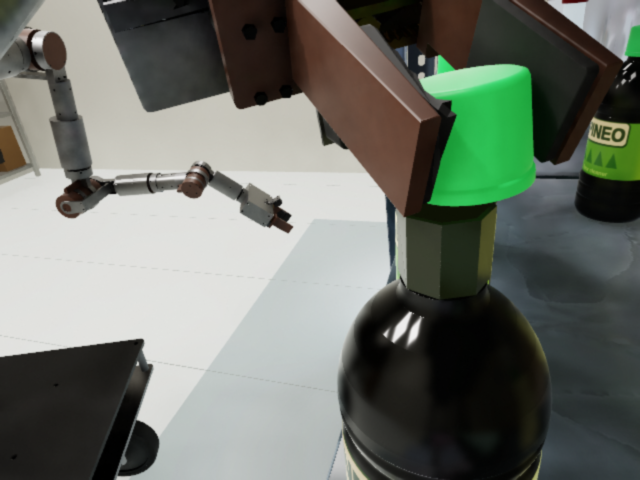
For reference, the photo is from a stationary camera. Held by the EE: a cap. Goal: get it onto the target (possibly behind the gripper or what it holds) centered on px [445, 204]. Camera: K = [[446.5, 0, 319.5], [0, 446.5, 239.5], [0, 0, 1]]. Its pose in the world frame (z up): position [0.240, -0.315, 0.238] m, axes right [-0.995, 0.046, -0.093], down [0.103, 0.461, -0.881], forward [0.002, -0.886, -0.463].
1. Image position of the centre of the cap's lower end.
x=468, y=181

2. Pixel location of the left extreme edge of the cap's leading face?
x=407, y=187

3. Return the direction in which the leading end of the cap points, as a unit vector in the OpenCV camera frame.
[0.21, 0.88, 0.43]

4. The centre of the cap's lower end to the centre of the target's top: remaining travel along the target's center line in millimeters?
6 mm

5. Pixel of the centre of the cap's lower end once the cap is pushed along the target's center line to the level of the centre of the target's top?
x=467, y=203

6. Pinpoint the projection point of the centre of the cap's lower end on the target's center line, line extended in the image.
x=446, y=182

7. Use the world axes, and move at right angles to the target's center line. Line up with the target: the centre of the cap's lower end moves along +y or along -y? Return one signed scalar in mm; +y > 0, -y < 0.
-1

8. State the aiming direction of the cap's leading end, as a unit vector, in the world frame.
[-0.11, 0.04, -0.99]

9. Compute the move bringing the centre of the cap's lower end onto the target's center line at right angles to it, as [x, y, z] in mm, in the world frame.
[5.3, -0.9, 0.0]

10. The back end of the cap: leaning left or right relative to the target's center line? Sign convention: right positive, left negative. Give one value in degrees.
-7

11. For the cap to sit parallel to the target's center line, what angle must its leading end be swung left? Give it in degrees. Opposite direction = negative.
7
